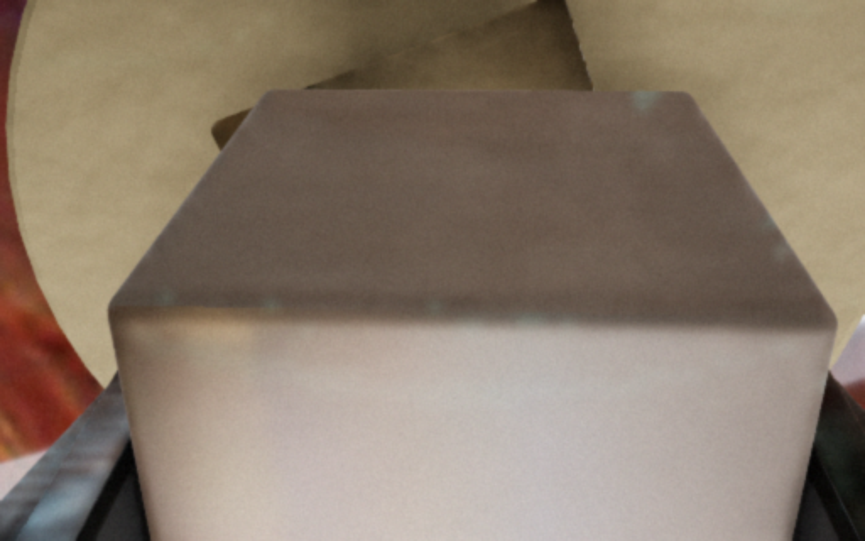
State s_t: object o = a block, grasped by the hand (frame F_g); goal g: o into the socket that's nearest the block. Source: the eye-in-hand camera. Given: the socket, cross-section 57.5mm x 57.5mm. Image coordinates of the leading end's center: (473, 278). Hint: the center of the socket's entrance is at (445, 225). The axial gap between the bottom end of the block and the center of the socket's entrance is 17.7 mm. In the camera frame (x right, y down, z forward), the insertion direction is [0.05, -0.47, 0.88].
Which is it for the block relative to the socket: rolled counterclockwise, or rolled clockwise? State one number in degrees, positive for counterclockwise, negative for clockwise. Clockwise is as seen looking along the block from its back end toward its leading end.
-20.5
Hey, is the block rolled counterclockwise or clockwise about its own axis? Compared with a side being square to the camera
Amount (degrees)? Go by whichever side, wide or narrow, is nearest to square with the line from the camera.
Counterclockwise, 1.2°
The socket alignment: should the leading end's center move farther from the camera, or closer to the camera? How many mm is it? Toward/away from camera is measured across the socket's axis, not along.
Farther, 0.3 mm
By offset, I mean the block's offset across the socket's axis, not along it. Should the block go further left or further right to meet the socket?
left
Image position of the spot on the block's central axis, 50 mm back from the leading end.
(465, 516)
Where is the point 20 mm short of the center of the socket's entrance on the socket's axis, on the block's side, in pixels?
(440, 285)
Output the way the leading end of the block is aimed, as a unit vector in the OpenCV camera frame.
[0.05, -0.46, 0.89]
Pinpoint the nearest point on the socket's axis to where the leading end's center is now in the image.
(441, 278)
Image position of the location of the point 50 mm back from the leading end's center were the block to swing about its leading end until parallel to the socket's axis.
(467, 522)
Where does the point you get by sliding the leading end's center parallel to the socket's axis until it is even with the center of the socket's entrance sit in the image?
(474, 225)
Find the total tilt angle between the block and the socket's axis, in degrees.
0.9°
